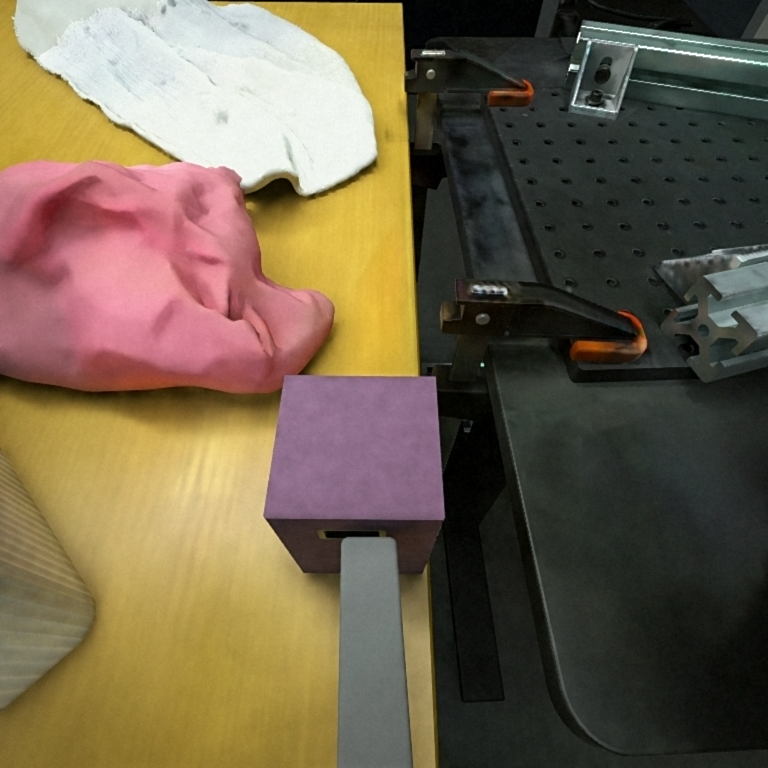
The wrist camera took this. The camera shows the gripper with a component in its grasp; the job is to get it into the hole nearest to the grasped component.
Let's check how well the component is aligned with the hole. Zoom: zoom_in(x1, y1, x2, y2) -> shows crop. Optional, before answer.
zoom_in(180, 418, 530, 768)
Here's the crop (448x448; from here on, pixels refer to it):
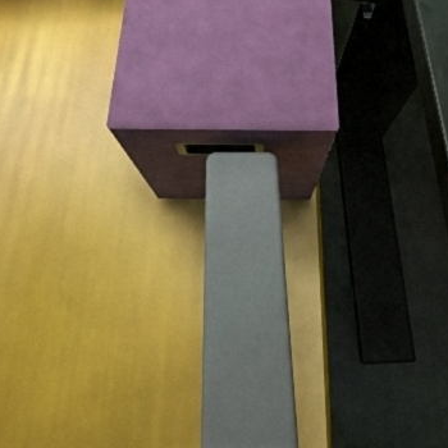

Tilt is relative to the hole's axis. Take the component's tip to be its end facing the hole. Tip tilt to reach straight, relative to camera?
16° toward the camera.

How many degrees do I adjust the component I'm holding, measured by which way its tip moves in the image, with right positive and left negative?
2°

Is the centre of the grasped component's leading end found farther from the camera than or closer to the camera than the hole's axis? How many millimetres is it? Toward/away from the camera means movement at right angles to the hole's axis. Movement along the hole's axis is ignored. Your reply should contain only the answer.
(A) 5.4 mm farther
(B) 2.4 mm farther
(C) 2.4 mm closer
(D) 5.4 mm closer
D

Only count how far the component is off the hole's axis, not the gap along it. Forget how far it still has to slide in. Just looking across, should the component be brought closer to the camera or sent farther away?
farther away
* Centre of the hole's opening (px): [220, 149]
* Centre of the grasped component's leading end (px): [241, 158]
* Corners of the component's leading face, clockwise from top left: [206, 151], [273, 147], [274, 164], [209, 169]
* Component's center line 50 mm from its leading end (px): [247, 428]
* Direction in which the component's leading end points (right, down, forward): [-0.05, -0.65, 0.76]
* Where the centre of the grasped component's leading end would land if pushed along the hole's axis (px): [241, 143]
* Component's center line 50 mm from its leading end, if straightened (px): [234, 432]
